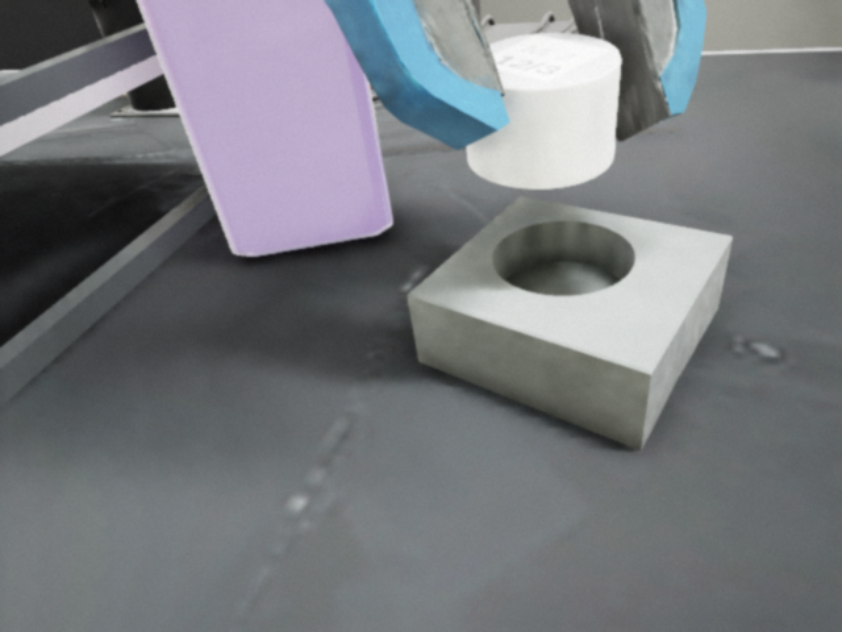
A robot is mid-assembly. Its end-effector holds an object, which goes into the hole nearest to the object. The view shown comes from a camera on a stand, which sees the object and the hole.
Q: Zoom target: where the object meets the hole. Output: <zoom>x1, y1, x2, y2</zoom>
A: <zoom>340, 0, 740, 400</zoom>
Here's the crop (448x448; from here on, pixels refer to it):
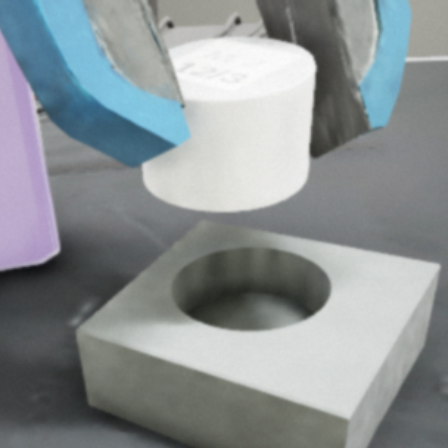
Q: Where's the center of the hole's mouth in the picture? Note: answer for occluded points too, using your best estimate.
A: (249, 285)
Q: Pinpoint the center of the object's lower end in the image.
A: (223, 172)
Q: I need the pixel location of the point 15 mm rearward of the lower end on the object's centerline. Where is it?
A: (224, 115)
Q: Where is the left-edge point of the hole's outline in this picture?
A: (170, 287)
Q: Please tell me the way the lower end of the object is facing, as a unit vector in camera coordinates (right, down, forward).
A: [0.12, 0.75, 0.66]
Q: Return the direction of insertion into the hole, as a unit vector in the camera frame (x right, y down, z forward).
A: [0.13, 0.79, 0.60]
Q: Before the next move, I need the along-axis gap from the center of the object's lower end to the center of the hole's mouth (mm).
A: 32
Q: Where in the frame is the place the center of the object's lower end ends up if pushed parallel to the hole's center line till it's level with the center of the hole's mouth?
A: (225, 281)
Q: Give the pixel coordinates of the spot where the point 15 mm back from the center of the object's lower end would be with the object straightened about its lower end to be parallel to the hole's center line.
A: (223, 113)
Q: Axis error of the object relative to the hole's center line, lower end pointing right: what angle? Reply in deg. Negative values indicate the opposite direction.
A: -1.5
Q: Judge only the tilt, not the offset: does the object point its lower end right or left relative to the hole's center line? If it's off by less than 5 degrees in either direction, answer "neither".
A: neither
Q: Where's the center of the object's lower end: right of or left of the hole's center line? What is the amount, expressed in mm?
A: 7 mm left
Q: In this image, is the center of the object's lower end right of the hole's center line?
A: no
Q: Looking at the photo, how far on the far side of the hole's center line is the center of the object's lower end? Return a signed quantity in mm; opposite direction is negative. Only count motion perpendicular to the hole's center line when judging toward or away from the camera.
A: 3
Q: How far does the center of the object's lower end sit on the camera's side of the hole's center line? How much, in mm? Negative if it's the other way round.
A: -3
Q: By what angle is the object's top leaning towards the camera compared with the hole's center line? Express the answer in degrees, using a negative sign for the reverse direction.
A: 4.1
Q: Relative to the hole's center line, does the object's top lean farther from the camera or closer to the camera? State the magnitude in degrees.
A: 4.1 degrees closer
